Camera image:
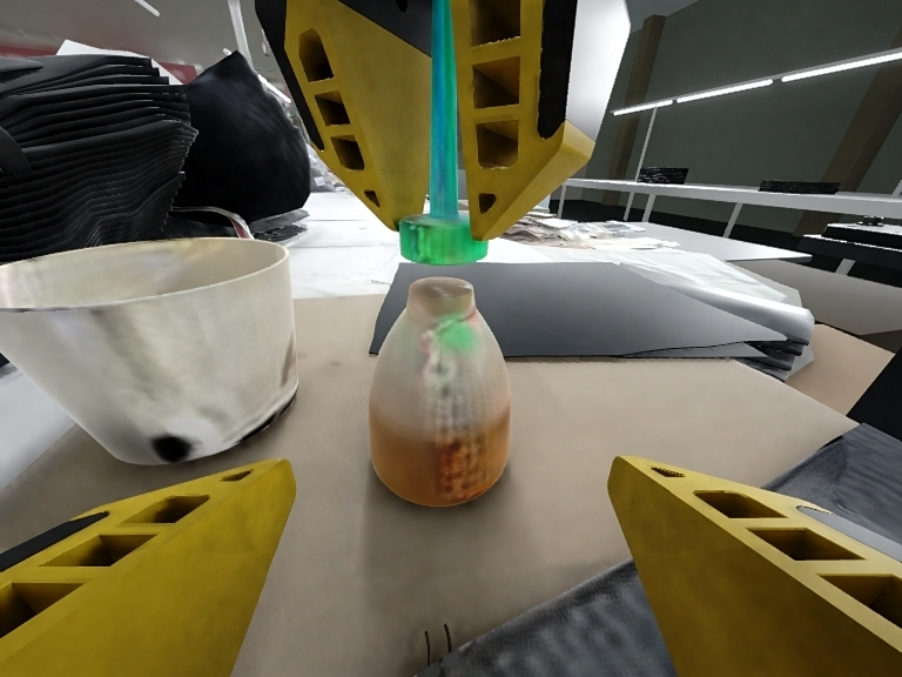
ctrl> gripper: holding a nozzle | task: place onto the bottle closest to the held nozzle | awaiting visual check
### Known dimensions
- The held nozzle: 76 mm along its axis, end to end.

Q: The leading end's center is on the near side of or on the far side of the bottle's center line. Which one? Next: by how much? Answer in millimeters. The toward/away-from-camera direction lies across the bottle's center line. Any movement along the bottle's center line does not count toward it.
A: 1.3 mm to the far side
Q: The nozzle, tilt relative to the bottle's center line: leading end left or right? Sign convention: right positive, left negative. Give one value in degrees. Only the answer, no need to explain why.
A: +1
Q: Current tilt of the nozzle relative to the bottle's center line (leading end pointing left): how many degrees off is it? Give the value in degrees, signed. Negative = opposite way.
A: -1
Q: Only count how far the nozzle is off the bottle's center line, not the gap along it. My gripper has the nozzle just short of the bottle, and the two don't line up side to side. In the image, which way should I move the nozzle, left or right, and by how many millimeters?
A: Left, 0.9 mm
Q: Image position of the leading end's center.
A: (444, 254)
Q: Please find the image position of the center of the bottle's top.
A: (441, 286)
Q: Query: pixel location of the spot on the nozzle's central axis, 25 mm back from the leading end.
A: (443, 177)
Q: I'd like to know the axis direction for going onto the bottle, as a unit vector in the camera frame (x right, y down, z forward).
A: [-0.02, 0.88, 0.48]
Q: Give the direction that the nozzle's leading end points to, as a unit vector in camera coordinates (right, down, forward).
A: [0.00, 0.87, 0.49]
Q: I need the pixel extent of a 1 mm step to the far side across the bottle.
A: 0.9
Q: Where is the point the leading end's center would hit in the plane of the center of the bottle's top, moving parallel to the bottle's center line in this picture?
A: (443, 285)
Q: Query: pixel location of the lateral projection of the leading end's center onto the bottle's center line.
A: (441, 254)
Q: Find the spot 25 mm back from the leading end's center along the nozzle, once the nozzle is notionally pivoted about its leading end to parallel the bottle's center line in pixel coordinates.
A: (445, 177)
